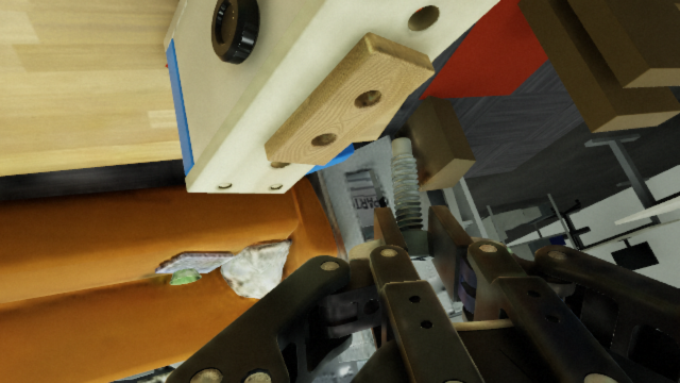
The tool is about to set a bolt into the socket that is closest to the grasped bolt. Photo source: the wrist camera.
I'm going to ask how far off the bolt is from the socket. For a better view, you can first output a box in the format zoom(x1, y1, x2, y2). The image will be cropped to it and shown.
zoom(300, 50, 480, 230)
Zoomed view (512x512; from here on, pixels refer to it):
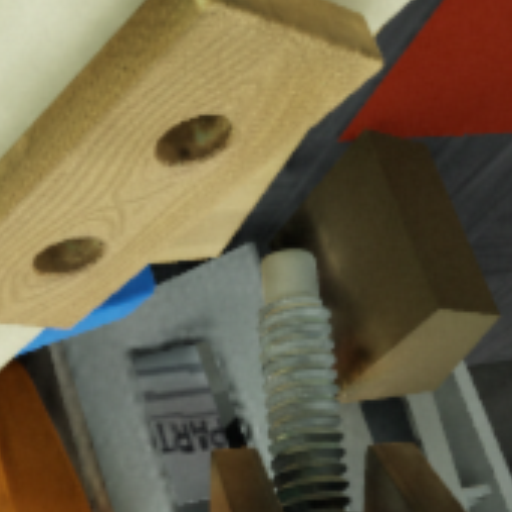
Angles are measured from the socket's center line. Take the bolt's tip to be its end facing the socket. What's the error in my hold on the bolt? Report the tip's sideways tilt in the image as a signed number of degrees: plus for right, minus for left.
13°
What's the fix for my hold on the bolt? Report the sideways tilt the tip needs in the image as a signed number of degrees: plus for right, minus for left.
-13°
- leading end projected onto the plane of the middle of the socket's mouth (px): (238, 126)
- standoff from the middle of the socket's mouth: 25.2 mm
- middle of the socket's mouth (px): (194, 141)
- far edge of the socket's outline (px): (202, 160)
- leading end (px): (287, 259)
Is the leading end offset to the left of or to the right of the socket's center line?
right
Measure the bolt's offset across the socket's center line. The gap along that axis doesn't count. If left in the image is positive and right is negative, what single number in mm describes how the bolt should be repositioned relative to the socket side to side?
+7.4 mm
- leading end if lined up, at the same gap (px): (242, 274)
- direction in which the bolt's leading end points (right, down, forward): [-0.05, -0.95, 0.30]
